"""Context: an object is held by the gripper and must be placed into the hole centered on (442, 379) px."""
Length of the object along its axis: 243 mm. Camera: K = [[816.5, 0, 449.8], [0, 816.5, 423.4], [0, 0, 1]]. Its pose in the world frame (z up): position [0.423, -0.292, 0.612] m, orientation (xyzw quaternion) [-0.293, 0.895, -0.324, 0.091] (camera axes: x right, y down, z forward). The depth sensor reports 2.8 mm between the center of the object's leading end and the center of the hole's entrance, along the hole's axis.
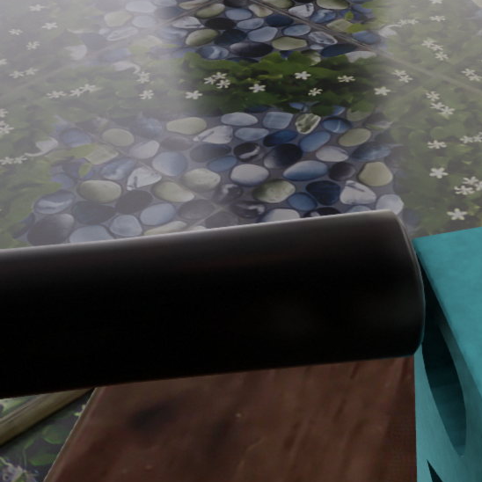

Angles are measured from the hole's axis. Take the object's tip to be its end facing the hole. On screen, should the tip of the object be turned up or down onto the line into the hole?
up

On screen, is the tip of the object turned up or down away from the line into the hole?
down

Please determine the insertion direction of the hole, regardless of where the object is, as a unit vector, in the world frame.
[-0.61, -0.80, 0.00]

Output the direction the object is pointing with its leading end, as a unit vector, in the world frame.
[-0.65, -0.76, -0.05]

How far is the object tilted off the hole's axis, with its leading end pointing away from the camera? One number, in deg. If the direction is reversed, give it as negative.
0

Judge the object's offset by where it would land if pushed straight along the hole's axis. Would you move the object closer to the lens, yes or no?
No

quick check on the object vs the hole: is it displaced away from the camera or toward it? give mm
toward the camera, 2.0 mm

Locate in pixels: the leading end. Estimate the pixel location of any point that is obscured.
[410, 281]

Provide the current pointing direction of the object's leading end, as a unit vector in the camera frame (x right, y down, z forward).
[0.97, -0.14, 0.21]

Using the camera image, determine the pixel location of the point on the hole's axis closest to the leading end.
[428, 382]

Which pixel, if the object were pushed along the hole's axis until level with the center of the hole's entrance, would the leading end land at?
[424, 278]
